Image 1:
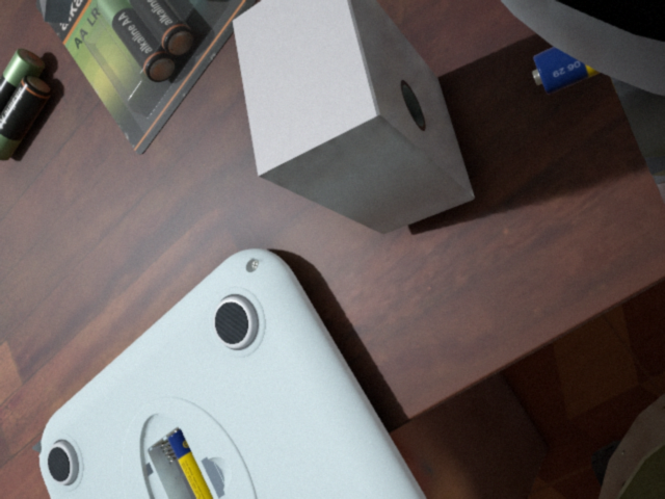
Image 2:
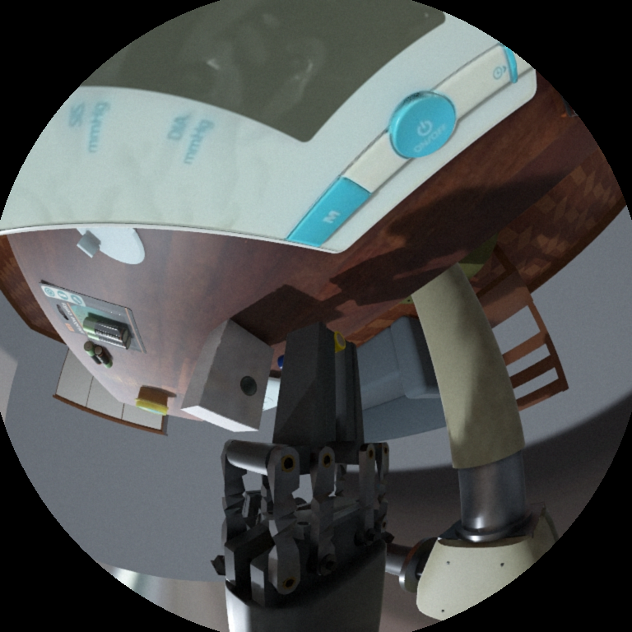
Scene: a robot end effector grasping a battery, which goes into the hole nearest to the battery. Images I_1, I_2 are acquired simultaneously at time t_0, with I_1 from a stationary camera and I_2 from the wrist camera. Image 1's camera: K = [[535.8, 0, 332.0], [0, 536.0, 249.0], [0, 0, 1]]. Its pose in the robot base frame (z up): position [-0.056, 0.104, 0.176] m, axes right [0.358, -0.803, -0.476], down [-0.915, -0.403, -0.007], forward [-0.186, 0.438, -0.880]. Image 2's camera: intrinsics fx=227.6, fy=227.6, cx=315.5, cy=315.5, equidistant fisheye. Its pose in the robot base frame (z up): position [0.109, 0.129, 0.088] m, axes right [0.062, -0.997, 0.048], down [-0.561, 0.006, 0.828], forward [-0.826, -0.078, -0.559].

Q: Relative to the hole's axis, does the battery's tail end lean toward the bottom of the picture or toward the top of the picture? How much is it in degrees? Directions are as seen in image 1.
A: Down, 1 degree

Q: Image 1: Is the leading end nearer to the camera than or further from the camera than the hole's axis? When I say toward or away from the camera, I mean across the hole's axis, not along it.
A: Further

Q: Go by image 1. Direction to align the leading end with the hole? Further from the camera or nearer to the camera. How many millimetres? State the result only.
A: Nearer, 7.7 mm

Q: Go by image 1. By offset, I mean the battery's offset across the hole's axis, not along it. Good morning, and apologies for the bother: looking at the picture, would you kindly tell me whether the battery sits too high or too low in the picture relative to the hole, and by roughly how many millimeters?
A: Too low, by 7.1 mm
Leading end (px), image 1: (534, 78)
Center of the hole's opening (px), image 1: (413, 105)
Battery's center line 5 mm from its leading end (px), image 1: (554, 69)
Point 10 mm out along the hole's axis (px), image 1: (449, 87)
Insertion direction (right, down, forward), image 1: [-0.83, 0.33, 0.45]
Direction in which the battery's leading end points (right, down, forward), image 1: [-0.84, 0.32, 0.43]
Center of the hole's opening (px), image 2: (248, 385)
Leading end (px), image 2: (281, 364)
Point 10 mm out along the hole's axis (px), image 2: (257, 383)
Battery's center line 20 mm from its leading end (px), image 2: (305, 354)
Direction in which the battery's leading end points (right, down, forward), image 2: [-0.78, 0.40, 0.49]
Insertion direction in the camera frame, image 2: [-0.77, 0.39, 0.50]
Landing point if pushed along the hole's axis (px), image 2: (254, 374)
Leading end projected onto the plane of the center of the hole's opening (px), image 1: (430, 127)
